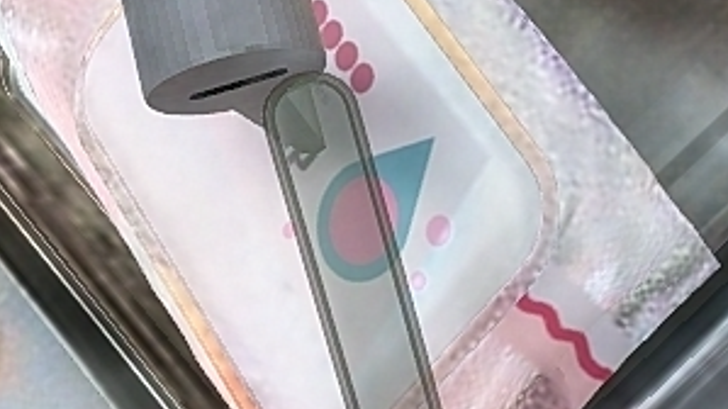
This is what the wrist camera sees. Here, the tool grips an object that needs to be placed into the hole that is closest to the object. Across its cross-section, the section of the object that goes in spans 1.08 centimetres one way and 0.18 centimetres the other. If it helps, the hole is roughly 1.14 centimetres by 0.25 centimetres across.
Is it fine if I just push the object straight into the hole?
Not yet. Swing the object's back end 10.3 degrees closer to the camera, pivoting on its leading end. Roll it 14.9 degrees counterclockwise, as seen from its back end. Shift the object 6.8 mm left and 0.6 mm farther from the camera. Then guide it straight in.

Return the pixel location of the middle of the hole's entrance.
(238, 84)

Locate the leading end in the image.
(298, 72)

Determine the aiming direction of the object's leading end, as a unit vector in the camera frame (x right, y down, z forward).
[-0.27, -0.96, -0.01]

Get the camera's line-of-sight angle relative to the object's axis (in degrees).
83.6 degrees

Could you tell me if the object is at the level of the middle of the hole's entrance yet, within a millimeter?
Yes

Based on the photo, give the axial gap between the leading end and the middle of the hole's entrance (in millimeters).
0.5 mm

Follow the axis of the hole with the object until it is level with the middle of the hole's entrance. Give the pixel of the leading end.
(297, 68)

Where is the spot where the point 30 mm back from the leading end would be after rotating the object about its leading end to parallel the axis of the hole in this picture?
(369, 341)
